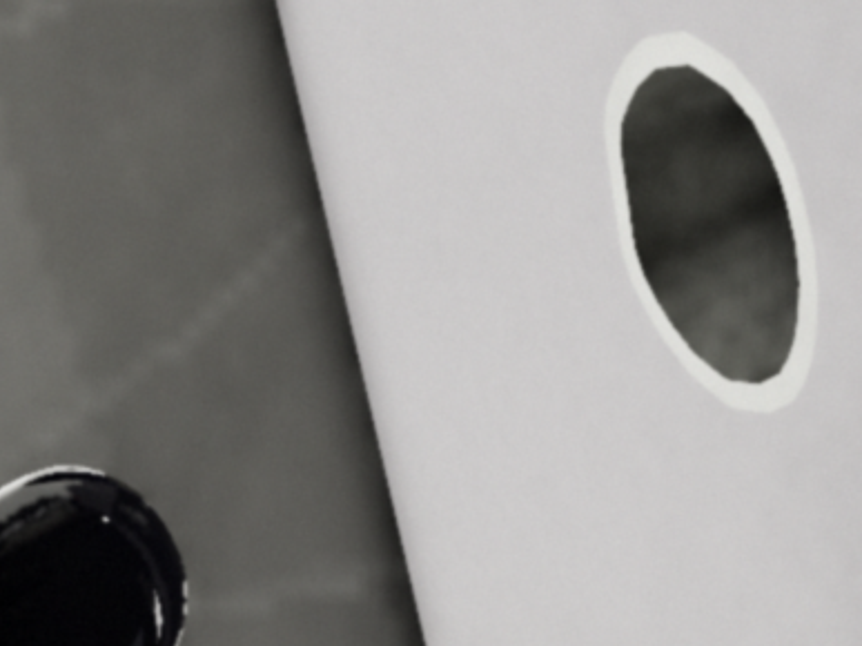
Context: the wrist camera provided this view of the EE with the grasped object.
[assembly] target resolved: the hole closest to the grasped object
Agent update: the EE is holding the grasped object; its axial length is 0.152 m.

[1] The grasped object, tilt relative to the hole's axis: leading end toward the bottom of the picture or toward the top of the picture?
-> Up

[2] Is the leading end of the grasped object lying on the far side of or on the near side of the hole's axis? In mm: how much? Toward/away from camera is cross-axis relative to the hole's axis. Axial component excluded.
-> Far side, 2.3 mm

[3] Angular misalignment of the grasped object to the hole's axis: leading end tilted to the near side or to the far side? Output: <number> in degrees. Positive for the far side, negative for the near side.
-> -10

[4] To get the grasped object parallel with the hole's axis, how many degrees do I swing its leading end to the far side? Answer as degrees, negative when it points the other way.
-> 10
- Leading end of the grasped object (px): (171, 538)
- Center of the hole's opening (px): (707, 229)
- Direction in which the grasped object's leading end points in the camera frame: [0.89, -0.46, 0.00]
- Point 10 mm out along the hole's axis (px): (542, 307)
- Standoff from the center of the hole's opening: 31.8 mm
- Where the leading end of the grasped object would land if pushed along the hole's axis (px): (705, 281)
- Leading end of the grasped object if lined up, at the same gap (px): (161, 489)
